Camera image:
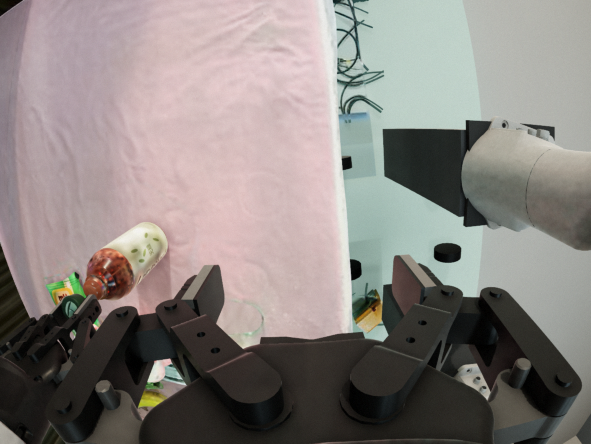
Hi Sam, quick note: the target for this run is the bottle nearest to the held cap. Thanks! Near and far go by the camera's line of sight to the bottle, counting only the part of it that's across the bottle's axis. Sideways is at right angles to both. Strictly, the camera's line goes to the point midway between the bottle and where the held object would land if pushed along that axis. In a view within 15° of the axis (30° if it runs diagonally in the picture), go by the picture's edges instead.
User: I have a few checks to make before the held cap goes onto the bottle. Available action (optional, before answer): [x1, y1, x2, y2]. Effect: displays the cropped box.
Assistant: [50, 260, 150, 360]
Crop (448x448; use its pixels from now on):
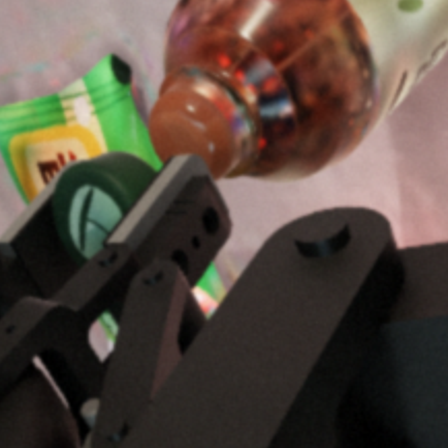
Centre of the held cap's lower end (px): (135, 209)
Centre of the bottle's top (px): (178, 148)
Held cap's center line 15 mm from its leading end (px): (98, 226)
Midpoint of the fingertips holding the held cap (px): (139, 203)
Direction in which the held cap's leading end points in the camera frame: [0.00, -0.03, 1.00]
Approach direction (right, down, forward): [-0.01, -0.29, 0.96]
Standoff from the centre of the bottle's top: 23.9 mm
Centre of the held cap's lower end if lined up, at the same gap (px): (127, 195)
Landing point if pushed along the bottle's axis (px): (185, 162)

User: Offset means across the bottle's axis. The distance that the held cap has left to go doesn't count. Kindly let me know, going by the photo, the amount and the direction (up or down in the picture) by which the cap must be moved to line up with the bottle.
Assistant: Up, 3.9 mm

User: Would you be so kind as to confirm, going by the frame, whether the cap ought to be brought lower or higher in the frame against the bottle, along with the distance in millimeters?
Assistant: Higher, 3.9 mm

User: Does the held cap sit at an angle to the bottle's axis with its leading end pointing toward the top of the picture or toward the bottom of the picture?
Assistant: Down
